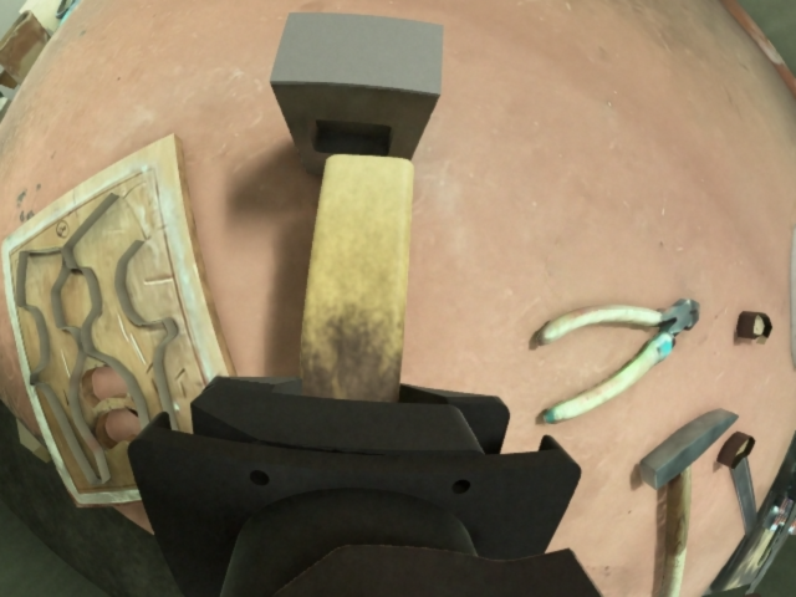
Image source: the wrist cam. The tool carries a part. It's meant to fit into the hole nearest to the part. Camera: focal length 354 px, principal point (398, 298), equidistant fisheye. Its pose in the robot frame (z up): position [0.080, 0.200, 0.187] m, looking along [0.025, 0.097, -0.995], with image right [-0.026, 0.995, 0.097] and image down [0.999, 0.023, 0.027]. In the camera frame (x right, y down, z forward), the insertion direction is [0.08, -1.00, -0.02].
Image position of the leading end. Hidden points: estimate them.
(372, 169)
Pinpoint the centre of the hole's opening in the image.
(350, 140)
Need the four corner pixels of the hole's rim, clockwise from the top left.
(304, 119), (395, 126), (387, 158), (314, 152)
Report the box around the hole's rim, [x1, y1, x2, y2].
[304, 119, 395, 158]
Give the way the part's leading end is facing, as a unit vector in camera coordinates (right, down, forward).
[0.09, -1.00, 0.00]
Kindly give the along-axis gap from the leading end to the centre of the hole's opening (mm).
14.8
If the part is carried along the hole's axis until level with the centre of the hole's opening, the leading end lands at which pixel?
(375, 140)
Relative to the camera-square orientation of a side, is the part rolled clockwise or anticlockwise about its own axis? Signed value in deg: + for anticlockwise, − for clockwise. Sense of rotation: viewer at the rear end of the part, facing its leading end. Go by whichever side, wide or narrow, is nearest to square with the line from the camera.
7
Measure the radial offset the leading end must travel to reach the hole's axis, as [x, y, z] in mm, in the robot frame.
[-0.6, -11.7, -1.7]
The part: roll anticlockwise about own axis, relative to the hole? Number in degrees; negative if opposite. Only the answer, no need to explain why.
7
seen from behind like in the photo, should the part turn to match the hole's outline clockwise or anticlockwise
clockwise
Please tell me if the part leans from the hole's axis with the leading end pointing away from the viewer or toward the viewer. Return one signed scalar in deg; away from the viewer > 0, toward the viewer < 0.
1
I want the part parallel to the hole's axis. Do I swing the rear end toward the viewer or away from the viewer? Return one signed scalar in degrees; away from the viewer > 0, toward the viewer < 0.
1
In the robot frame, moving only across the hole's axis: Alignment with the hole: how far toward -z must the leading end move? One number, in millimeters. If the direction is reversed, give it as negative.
1.7
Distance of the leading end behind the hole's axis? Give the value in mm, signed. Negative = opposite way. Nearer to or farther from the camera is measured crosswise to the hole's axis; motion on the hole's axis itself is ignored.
-2.2
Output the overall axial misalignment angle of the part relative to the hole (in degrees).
1
